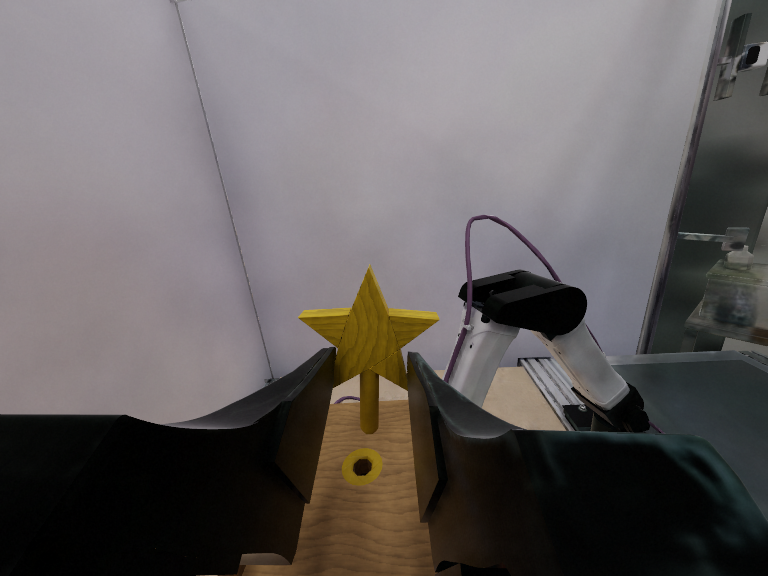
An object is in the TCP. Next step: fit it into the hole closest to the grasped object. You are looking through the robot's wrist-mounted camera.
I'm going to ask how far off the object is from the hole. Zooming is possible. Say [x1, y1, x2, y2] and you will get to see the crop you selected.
[310, 370, 440, 500]
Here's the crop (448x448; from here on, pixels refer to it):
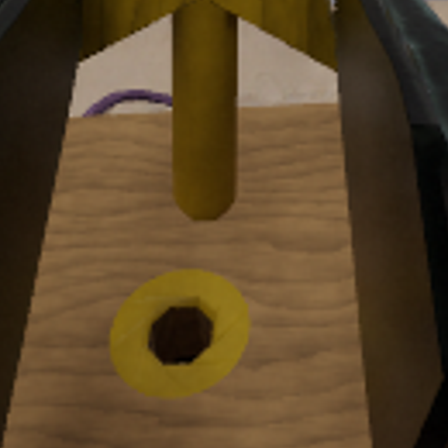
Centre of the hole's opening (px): x=179, y=329
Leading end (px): x=205, y=204
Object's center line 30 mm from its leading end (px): x=204, y=41
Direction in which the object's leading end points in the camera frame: [-0.01, 0.97, 0.26]
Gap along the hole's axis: 26.0 mm
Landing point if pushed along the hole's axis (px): x=222, y=325
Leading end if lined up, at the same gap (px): x=160, y=209
